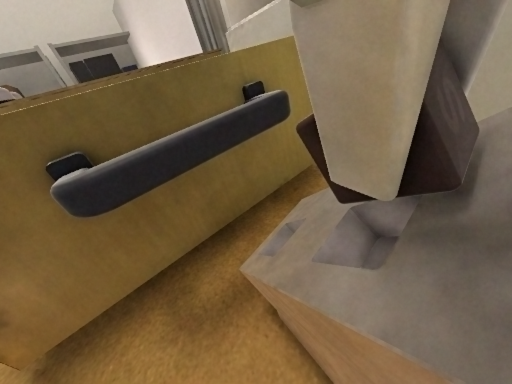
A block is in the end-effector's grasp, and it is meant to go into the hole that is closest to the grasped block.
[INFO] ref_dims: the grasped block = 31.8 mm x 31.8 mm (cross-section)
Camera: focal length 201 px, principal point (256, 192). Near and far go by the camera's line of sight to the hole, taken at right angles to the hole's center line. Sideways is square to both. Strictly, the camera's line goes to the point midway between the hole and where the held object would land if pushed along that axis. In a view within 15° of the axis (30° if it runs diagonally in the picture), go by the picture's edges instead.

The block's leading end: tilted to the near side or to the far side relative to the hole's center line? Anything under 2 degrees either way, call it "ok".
far side
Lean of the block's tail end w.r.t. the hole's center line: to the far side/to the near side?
near side
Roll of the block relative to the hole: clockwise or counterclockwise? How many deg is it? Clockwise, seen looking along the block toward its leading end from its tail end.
counterclockwise, 7 degrees
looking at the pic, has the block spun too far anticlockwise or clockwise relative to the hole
anticlockwise
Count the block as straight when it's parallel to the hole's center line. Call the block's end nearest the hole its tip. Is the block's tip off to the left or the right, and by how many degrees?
The left, 12°
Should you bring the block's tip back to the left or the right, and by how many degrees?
The right, 12°
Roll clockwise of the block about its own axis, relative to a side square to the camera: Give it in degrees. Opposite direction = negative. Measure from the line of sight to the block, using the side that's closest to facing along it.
25
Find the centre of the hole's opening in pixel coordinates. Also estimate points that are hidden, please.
(360, 229)
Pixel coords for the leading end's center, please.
(404, 173)
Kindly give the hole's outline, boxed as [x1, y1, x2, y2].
[309, 187, 427, 270]
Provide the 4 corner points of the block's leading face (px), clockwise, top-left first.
(374, 163), (482, 132), (462, 193), (339, 207)
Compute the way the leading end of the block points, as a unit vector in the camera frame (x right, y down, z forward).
[0.55, 0.82, 0.16]
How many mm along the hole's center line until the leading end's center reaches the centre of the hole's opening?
7 mm
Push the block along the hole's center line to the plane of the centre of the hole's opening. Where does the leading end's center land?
(418, 189)
